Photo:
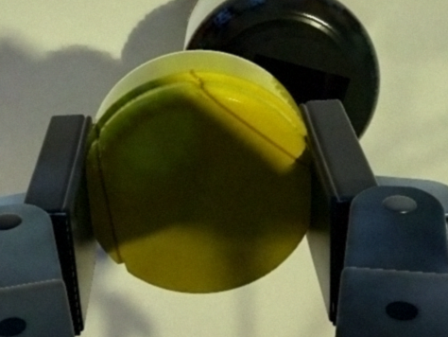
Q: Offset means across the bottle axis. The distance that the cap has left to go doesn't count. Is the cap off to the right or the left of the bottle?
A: It's off to the left.

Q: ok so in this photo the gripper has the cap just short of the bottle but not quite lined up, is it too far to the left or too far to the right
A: too far to the left

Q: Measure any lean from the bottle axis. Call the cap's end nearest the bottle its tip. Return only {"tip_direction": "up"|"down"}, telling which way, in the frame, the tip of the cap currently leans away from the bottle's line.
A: {"tip_direction": "up"}

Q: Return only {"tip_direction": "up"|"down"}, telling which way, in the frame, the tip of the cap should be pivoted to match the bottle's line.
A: {"tip_direction": "down"}

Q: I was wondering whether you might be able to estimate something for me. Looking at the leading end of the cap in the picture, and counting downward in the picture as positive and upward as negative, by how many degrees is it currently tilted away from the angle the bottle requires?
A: -9°
